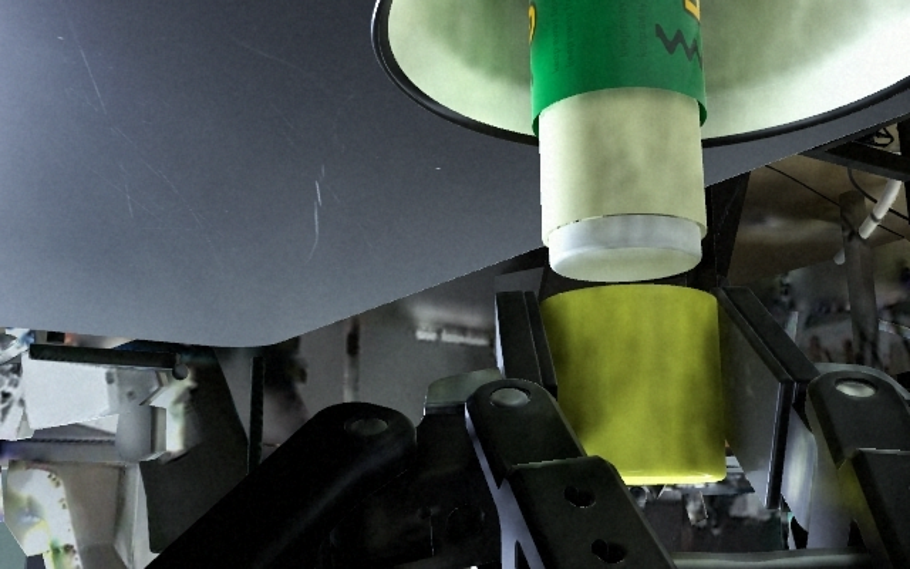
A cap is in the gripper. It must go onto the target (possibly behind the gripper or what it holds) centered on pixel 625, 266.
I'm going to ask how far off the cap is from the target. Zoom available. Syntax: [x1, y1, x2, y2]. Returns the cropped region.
[440, 149, 860, 569]
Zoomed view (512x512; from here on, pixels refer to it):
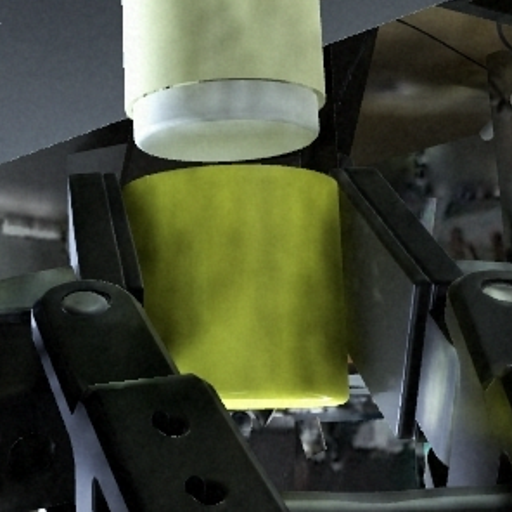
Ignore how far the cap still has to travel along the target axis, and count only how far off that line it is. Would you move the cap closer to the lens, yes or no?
Yes
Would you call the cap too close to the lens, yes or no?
No
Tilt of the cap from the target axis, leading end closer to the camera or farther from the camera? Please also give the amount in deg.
Farther, 0.8°
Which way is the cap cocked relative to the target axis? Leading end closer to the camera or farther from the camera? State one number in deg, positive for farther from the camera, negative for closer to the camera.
0.8
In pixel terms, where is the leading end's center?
(227, 189)
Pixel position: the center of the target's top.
(225, 142)
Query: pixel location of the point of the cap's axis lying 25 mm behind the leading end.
(234, 369)
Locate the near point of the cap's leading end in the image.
(226, 164)
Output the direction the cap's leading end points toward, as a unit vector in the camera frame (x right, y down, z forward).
[0.00, -0.97, 0.24]
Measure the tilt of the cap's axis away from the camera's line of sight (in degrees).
77.4°
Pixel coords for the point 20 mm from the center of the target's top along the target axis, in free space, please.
(232, 289)
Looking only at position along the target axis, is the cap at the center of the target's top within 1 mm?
No
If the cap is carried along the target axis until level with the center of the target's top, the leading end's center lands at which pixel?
(226, 156)
